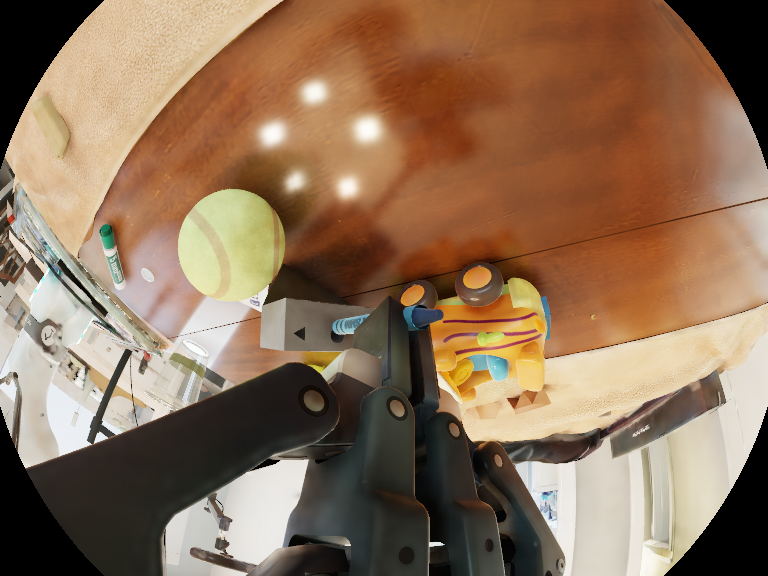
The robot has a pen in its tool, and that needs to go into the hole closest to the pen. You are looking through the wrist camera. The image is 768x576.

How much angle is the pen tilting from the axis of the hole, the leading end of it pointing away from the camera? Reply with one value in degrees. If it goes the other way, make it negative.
+11.0
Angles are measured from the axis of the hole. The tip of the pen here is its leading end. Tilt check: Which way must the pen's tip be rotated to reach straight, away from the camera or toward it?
The tip must be rotated 11.0° toward the camera.
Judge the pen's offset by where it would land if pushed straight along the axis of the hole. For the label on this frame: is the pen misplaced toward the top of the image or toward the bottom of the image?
Top
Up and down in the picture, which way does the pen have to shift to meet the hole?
Down
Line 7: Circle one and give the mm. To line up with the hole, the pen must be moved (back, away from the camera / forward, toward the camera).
Back, away from the camera, 1 mm
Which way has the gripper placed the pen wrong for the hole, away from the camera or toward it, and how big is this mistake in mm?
Toward the camera, 1 mm.
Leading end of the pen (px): [338, 327]
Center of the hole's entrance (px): [337, 335]
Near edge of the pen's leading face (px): [331, 327]
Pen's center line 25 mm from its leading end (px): [357, 325]
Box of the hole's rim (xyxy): [330, 327, 343, 343]
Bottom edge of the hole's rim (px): [337, 343]
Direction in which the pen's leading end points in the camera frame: [-0.50, 0.17, 0.85]
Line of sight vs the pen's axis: 20.5°
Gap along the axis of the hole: 4 mm
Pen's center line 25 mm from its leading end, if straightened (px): [365, 325]
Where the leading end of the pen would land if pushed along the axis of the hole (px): [334, 327]
